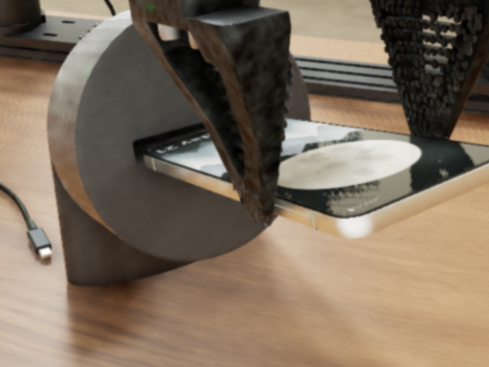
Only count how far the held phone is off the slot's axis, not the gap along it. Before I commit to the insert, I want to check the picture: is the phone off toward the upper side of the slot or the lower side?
It's off toward the lower side in the picture.
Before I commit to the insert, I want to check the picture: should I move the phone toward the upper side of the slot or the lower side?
Move it toward the upper side in the picture.
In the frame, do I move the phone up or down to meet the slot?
up
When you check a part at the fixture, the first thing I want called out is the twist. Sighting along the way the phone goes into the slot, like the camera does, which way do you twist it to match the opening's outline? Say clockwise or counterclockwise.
clockwise
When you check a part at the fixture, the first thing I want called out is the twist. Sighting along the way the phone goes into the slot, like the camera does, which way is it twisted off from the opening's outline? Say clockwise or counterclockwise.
counterclockwise
